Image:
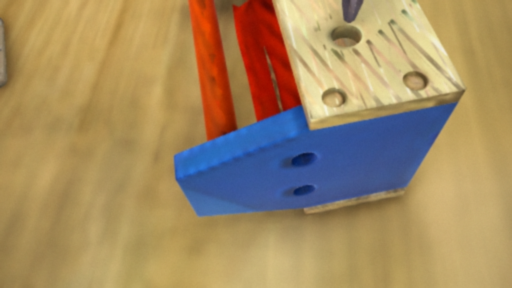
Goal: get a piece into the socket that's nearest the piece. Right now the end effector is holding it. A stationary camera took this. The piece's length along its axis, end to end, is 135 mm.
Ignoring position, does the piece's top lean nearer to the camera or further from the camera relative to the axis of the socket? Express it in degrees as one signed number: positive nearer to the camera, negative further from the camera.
-4
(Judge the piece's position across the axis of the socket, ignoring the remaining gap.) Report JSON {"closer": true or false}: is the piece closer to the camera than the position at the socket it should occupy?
{"closer": false}
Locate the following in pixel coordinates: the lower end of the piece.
x=348, y=20
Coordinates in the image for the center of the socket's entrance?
x=346, y=35
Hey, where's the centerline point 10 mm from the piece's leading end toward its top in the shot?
x=351, y=3
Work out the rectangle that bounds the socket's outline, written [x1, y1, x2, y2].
[331, 24, 361, 46]
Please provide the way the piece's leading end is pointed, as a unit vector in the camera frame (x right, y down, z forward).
[0.05, 0.56, 0.83]
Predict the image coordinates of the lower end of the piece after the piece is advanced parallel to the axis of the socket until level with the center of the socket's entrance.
x=348, y=24
